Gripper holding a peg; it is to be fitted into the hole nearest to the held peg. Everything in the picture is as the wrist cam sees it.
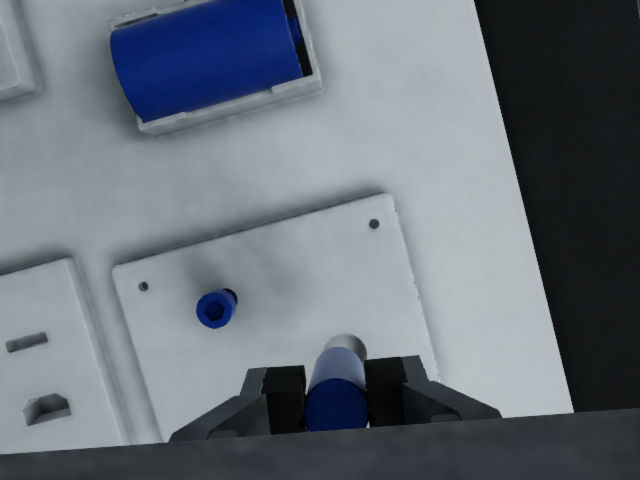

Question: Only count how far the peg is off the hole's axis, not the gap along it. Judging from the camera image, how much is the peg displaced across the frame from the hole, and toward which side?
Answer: 2 mm toward the left
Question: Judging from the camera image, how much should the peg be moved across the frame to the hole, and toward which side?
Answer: 2 mm toward the right
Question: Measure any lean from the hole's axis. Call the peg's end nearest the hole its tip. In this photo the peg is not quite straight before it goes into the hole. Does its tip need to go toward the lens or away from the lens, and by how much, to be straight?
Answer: Toward the lens, 7°
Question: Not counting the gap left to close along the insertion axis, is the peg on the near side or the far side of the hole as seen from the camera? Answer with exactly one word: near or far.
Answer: near
